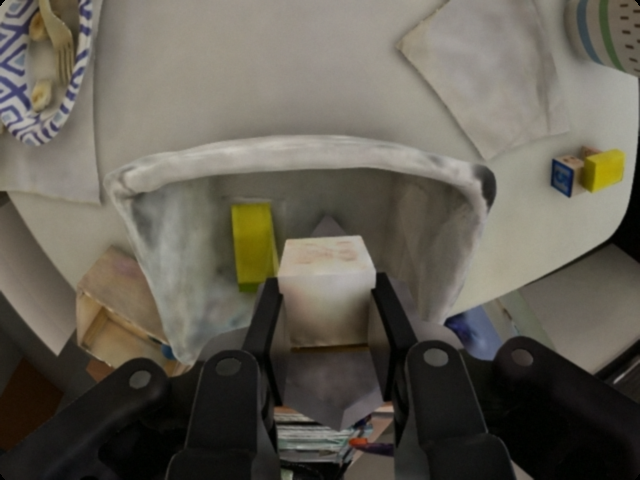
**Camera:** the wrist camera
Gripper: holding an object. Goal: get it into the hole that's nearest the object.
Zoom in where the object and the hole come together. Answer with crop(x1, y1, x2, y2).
crop(190, 210, 460, 480)
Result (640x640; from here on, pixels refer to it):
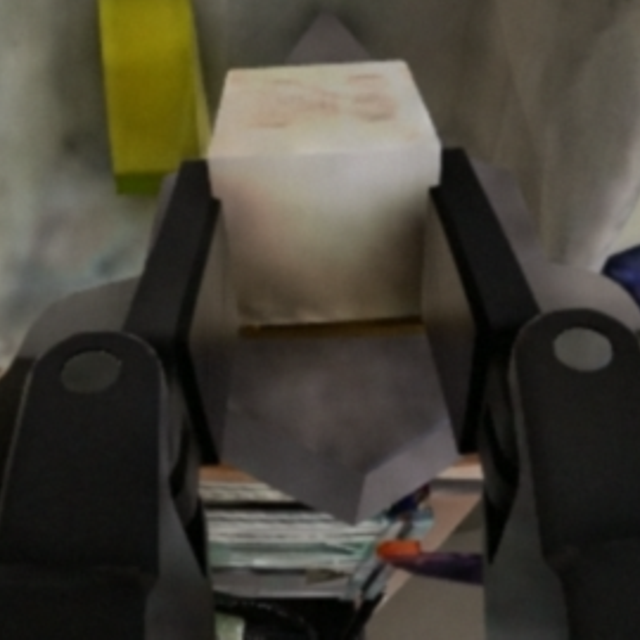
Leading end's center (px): [327, 262]
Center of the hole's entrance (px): [348, 252]
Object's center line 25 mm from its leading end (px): [321, 122]
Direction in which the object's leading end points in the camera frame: [0.05, 0.93, 0.37]
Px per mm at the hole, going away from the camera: 4.0
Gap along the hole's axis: 0.0119 m
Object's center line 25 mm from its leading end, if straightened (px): [331, 141]
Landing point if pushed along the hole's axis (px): [325, 305]
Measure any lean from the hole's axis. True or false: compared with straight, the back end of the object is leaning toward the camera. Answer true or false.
false
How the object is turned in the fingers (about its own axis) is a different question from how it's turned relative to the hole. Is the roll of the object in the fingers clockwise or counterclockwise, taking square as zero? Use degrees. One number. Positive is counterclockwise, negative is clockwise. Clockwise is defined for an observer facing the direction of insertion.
0
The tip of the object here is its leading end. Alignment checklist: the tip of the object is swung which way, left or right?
right
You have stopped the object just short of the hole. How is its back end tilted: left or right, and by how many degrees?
Left, 4°
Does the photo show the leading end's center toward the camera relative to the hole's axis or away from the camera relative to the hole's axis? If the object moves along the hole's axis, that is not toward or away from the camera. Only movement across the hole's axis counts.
Toward
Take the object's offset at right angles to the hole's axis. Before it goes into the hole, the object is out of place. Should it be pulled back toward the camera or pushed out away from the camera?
Pushed out
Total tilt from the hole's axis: 11°
